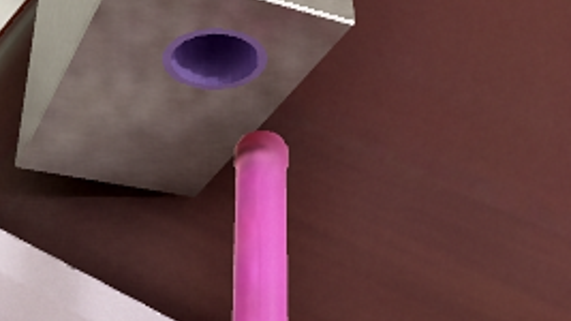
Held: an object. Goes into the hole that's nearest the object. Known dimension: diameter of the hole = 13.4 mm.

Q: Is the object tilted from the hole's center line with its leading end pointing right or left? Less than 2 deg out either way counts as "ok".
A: right

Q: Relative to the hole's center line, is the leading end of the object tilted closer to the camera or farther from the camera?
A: closer

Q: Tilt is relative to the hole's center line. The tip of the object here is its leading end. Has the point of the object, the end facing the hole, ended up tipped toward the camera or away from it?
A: Toward the camera

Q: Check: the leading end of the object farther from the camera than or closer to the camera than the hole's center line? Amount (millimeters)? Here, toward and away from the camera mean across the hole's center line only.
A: farther, 2.4 mm

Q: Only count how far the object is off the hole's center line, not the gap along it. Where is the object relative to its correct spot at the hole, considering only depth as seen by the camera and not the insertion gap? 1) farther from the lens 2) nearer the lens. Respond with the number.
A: 1
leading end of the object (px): [261, 139]
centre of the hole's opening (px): [215, 60]
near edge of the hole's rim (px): [213, 33]
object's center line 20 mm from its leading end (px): [260, 274]
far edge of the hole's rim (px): [216, 85]
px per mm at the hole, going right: 6.5
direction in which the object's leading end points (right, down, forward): [0.00, -0.87, 0.49]
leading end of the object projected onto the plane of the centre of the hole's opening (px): [257, 68]
